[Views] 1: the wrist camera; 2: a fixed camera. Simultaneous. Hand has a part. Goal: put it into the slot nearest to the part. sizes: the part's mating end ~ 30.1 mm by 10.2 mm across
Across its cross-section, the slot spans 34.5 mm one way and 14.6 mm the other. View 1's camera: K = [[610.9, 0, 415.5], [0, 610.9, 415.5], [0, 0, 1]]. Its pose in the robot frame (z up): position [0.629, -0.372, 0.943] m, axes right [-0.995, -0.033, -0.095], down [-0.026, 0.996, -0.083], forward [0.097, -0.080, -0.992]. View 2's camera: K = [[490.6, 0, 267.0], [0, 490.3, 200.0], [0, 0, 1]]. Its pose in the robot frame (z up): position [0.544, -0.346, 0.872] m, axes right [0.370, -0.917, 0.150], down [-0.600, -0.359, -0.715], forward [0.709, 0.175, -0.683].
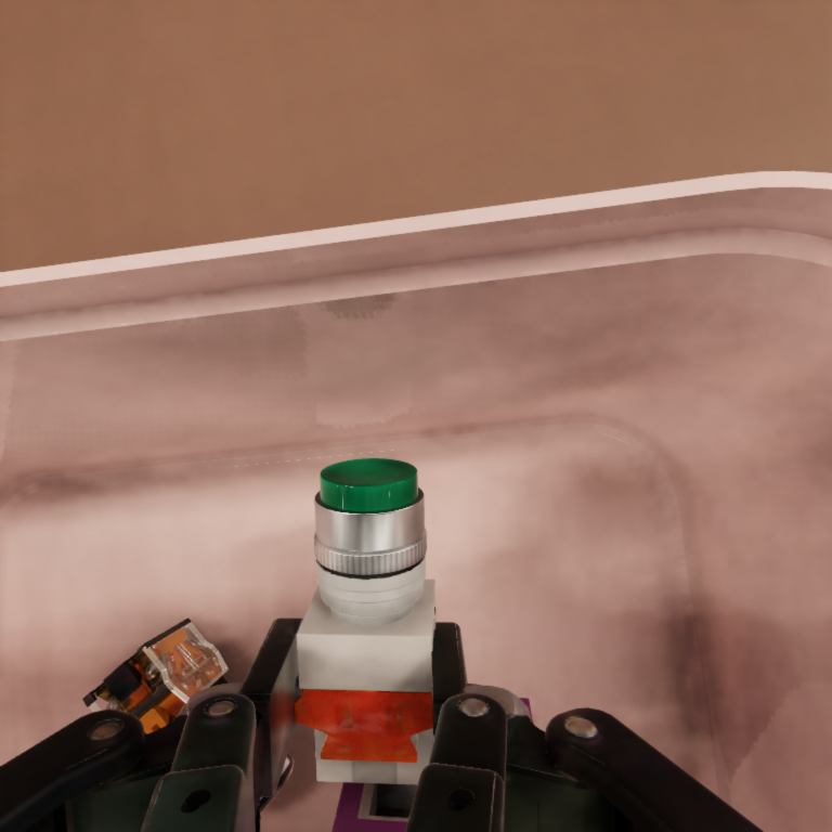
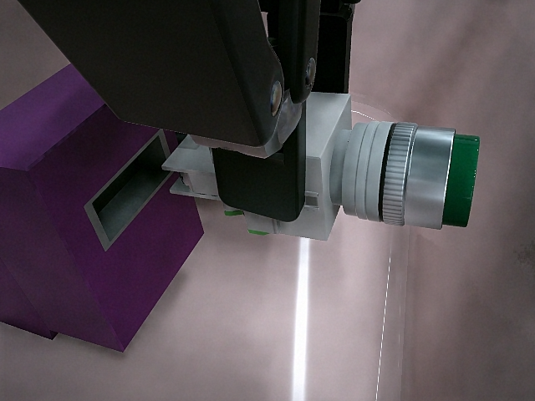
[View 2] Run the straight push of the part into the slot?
Not yet. Shift the part 13 mm toward the bottom of the picture and 9 mm to the near side. Then slide it straight in.
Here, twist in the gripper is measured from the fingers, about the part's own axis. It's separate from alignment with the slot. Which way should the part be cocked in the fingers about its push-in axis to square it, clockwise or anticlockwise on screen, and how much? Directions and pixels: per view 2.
anticlockwise, 3.2°
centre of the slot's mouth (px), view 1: [435, 796]
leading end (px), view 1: [377, 768]
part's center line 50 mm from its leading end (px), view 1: [372, 595]
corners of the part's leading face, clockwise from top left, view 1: [324, 752], [434, 756], [433, 786], [316, 781]
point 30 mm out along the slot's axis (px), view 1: [436, 700]
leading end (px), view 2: [189, 150]
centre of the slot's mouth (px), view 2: [135, 185]
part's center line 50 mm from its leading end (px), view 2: [347, 168]
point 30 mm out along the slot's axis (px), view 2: [223, 199]
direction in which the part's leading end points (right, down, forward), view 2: [-0.93, -0.13, 0.35]
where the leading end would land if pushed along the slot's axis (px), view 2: [158, 147]
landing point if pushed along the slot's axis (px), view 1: [377, 805]
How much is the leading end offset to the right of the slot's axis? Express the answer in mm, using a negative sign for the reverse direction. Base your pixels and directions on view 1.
-16
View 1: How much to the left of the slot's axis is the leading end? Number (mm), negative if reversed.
16
